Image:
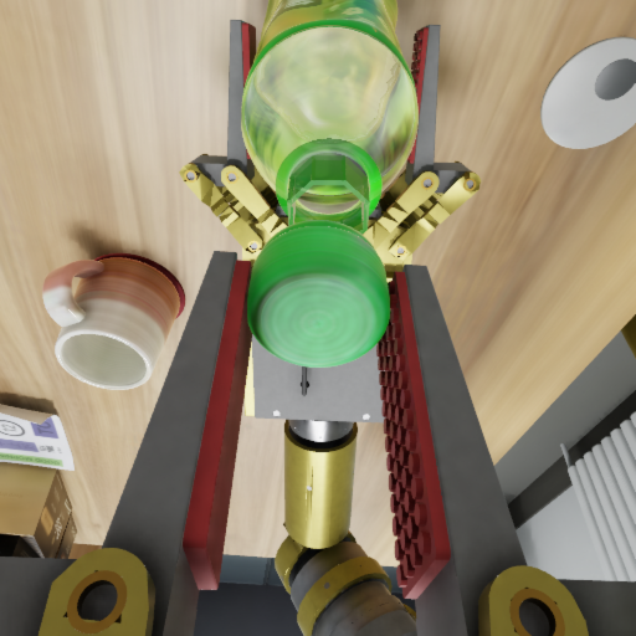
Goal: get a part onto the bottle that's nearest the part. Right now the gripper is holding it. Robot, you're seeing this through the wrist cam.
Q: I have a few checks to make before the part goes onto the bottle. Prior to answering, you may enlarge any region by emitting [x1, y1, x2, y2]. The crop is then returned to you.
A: [80, 80, 440, 440]
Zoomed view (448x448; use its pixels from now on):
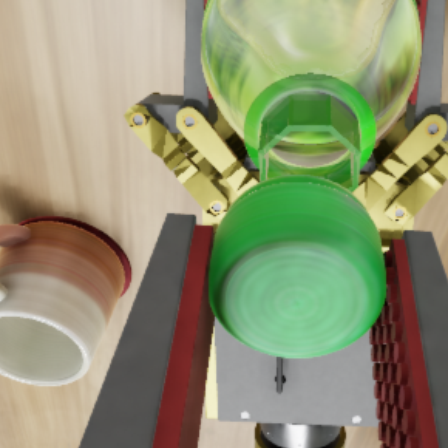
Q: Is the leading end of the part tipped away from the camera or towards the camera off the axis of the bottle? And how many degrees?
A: 5.6 degrees away
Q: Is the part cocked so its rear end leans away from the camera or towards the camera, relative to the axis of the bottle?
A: towards
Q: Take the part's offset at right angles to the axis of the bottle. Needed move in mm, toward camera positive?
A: -7.2 mm
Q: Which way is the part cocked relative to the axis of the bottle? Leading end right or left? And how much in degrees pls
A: 0.6 degrees left
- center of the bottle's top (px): (309, 170)
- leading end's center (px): (297, 241)
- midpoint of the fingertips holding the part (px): (295, 283)
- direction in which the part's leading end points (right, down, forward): [0.01, -0.66, 0.75]
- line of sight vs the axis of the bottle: 35.0 degrees
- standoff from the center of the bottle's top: 32.5 mm
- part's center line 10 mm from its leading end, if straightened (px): (296, 280)
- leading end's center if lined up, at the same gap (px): (308, 269)
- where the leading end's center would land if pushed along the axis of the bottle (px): (300, 142)
